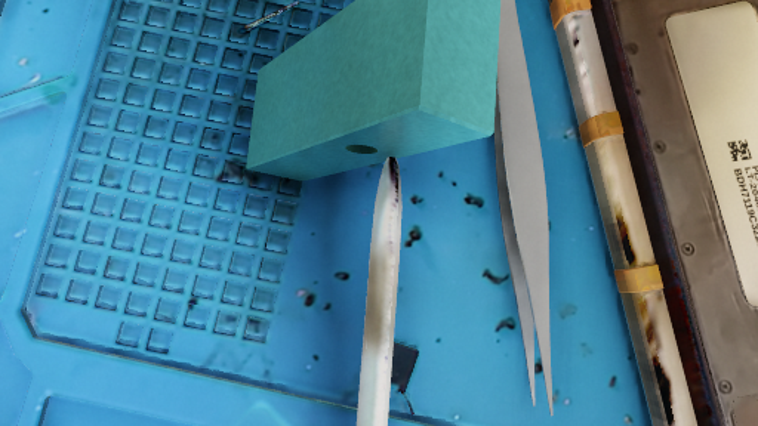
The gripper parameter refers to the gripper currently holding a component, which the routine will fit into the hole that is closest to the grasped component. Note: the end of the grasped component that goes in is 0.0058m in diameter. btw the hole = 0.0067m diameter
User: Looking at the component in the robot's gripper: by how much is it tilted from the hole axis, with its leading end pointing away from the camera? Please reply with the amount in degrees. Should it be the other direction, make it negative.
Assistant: 0
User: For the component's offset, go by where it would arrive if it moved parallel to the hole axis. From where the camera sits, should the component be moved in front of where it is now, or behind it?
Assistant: in front
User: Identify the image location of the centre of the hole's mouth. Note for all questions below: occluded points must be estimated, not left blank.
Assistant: x=361, y=149
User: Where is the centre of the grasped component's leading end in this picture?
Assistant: x=391, y=158
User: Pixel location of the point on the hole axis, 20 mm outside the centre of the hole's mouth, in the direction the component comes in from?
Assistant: x=352, y=246
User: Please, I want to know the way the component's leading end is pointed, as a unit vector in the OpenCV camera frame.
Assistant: [0.08, -0.99, 0.14]
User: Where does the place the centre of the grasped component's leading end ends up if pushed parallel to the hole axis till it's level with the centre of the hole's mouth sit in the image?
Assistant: x=392, y=156
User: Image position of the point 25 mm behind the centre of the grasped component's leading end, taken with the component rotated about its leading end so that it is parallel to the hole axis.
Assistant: x=381, y=277
